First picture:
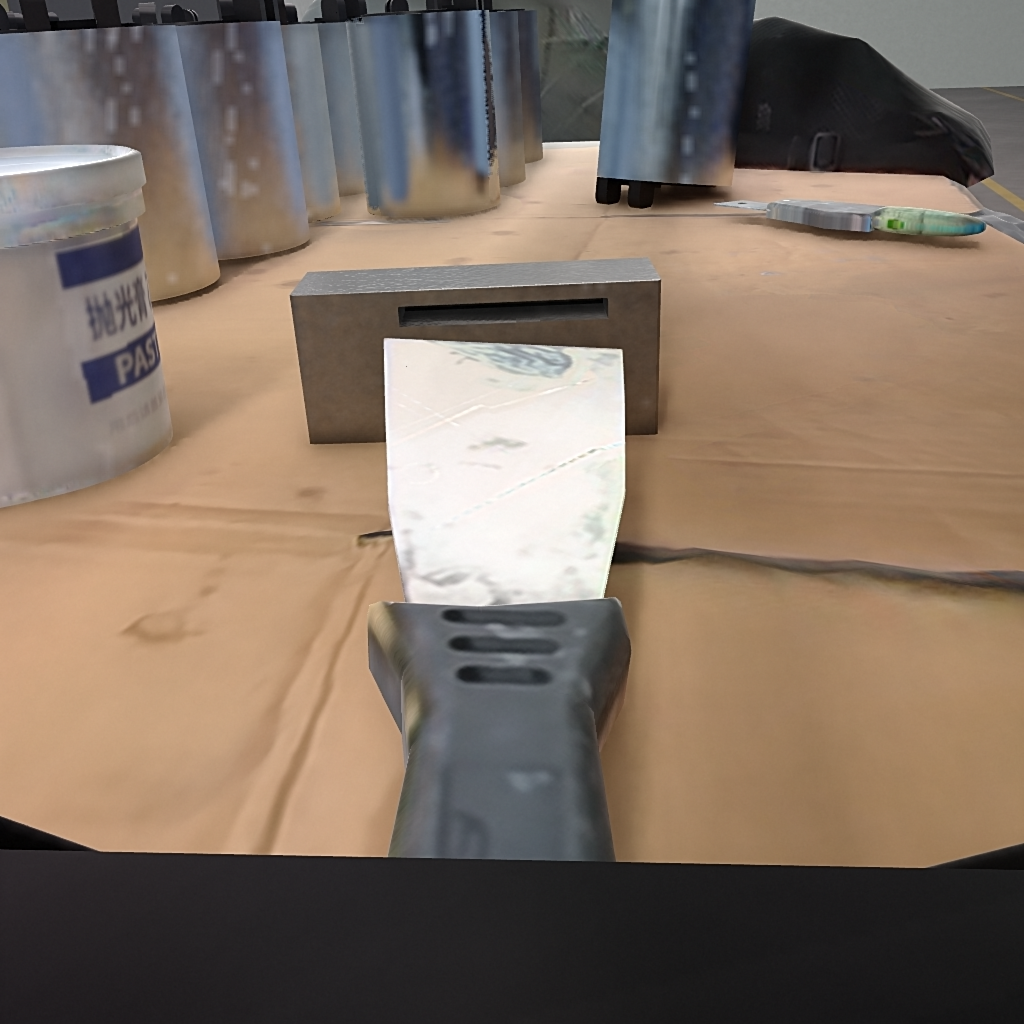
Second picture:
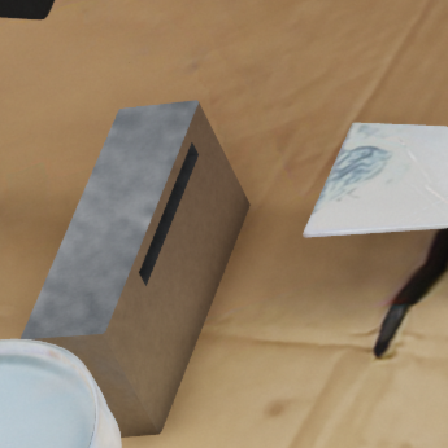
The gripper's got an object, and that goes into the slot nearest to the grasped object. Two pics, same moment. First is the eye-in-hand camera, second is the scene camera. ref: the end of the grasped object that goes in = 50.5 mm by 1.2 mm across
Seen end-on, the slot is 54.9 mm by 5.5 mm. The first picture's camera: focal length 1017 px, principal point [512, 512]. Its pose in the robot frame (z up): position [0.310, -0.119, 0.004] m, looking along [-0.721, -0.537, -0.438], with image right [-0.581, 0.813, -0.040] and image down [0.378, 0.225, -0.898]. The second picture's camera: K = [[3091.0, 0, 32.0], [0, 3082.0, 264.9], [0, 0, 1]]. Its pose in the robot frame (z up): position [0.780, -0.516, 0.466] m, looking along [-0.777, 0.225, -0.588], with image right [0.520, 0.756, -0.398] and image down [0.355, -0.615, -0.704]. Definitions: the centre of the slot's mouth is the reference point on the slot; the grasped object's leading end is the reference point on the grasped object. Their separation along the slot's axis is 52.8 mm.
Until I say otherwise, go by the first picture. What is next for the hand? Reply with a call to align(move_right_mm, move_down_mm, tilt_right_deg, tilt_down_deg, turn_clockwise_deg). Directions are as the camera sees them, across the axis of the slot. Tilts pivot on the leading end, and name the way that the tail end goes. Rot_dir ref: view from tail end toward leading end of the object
align(-0.2, 6.9, 0, -6, -5)
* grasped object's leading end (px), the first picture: [503, 345]
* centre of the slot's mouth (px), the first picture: [503, 312]
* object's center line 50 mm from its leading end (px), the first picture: [502, 462]
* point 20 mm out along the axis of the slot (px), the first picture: [503, 334]
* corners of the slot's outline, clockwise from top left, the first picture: [397, 306], [608, 297], [608, 318], [399, 327]
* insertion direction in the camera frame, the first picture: [-0.01, -0.44, 0.90]
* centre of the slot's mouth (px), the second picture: [169, 212]
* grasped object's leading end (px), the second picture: [327, 178]
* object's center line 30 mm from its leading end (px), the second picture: [430, 178]
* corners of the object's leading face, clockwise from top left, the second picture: [351, 122], [352, 125], [303, 237], [302, 234]
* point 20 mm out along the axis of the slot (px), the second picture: [231, 207]
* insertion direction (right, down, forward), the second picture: [-0.86, 0.07, 0.50]
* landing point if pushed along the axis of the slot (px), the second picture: [161, 194]
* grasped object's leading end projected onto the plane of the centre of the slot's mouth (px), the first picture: [503, 286]
